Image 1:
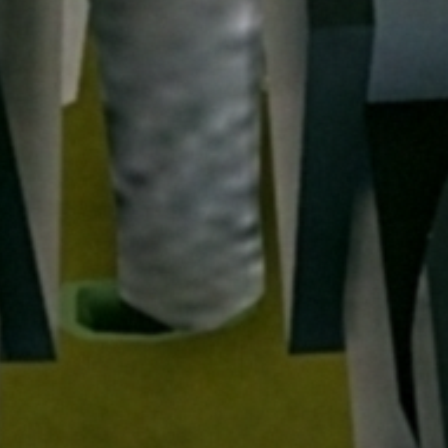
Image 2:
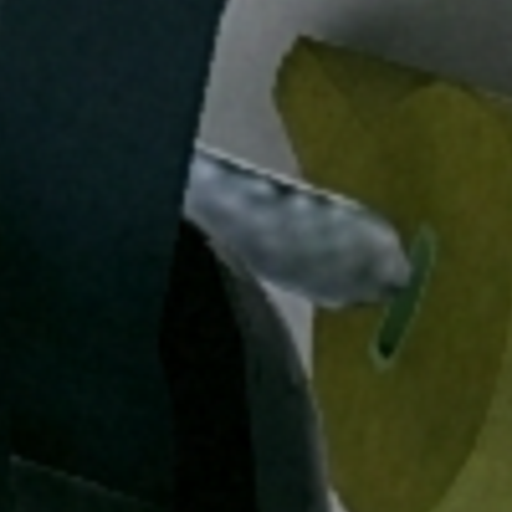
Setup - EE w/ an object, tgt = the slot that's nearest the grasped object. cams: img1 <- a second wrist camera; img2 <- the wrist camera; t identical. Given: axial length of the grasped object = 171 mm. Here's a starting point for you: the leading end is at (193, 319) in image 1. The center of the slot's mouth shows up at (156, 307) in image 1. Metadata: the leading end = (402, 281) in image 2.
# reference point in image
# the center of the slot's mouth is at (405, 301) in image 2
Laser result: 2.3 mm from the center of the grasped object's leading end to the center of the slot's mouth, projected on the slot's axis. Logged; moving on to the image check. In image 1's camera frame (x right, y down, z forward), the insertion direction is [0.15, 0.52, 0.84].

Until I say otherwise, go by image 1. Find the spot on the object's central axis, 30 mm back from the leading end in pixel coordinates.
(182, 110)

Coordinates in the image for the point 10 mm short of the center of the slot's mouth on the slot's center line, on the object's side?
(130, 238)

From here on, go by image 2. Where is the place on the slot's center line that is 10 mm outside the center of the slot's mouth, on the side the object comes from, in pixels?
(300, 272)

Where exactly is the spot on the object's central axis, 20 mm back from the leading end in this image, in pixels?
(205, 203)

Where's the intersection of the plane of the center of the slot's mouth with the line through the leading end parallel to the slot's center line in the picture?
(426, 287)

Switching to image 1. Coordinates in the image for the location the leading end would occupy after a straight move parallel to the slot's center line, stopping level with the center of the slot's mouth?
(198, 334)

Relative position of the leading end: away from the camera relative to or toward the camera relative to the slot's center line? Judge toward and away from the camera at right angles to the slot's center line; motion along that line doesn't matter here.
toward

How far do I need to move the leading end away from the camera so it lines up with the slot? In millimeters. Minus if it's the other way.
3.2

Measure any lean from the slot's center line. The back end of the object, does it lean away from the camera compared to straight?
No

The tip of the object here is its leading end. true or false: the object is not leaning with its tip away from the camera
false

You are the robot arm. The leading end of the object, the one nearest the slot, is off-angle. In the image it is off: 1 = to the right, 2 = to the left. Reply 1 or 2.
2

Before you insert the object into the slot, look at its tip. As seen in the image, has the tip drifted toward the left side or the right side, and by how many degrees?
The left side, 6 degrees

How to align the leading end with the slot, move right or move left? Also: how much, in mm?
left, 2.2 mm

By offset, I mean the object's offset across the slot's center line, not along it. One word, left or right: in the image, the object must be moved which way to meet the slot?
left

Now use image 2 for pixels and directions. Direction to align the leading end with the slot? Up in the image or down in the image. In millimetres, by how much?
down, 1.6 mm

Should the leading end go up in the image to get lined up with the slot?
no

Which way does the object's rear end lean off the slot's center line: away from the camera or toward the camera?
toward

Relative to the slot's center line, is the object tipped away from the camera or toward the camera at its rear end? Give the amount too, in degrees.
toward, 7°
